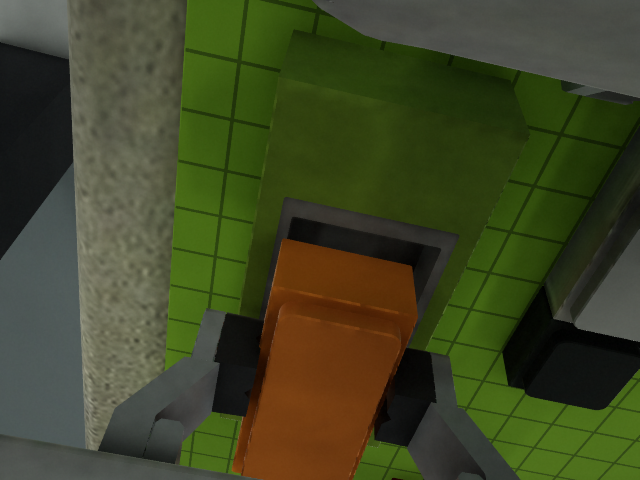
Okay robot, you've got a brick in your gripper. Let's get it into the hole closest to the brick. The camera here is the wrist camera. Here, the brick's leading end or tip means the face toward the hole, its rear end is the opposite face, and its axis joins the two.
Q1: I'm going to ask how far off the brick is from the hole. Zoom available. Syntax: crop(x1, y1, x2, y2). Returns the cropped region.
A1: crop(190, 120, 550, 480)
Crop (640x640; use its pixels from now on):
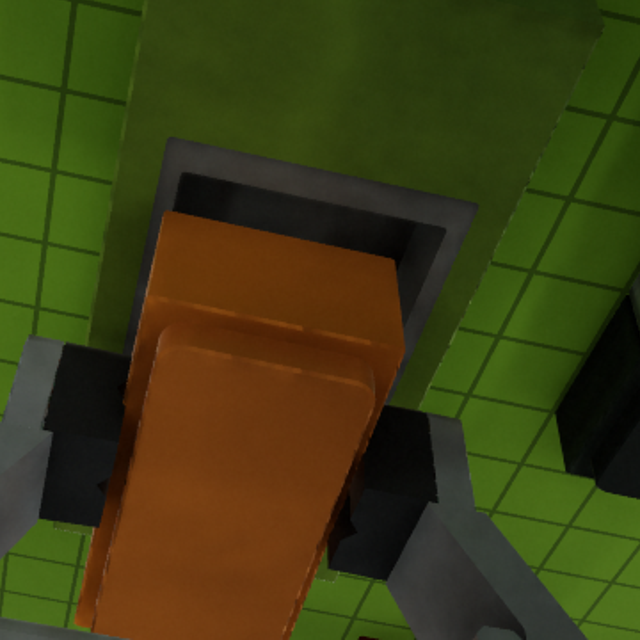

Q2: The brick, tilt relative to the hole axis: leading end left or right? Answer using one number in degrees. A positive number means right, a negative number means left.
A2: -1

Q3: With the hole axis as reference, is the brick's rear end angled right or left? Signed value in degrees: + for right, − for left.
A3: 1

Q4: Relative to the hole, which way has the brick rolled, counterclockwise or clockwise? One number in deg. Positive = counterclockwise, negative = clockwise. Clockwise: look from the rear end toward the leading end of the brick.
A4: 0

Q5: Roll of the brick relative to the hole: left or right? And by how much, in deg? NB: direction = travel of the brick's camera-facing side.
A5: 0 degrees

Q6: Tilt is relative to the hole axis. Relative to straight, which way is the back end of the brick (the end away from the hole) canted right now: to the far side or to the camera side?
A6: Camera side

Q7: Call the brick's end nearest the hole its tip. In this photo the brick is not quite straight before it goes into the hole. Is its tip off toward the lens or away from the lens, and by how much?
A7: Away from the lens, 6°

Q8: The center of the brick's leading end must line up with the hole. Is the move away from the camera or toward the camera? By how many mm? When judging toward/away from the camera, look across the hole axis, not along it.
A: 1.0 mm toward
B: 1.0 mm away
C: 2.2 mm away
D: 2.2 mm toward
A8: D

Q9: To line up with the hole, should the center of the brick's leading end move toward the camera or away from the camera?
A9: toward
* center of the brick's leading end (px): (229, 405)
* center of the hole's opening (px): (259, 370)
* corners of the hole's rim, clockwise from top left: (181, 170), (448, 228), (318, 522), (112, 481)
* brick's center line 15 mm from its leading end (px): (223, 480)
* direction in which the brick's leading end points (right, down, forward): [0.06, -0.54, 0.84]
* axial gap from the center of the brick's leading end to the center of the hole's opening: 5.6 mm
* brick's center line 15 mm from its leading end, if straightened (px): (220, 488)
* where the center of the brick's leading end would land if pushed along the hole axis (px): (232, 377)
